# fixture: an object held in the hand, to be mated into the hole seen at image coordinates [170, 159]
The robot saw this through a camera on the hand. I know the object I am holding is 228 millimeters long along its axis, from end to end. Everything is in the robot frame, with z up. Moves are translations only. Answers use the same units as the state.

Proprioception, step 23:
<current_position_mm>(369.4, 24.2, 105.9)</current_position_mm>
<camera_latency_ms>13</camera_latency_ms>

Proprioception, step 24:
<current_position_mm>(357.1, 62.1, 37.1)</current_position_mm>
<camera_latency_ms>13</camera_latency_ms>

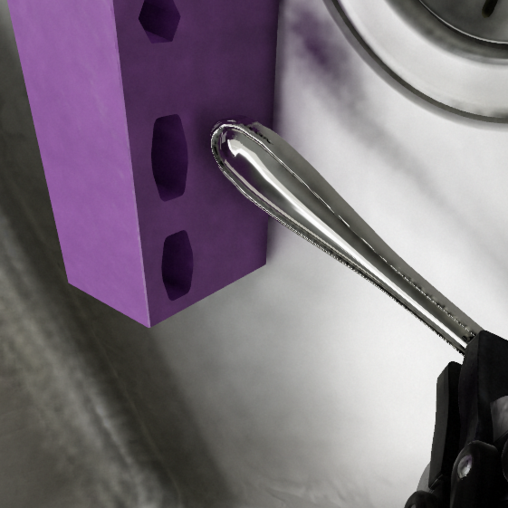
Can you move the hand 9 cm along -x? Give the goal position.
(267.1, 62.1, 37.1)
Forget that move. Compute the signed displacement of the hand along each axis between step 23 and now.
(-12.3, 37.9, -68.8)
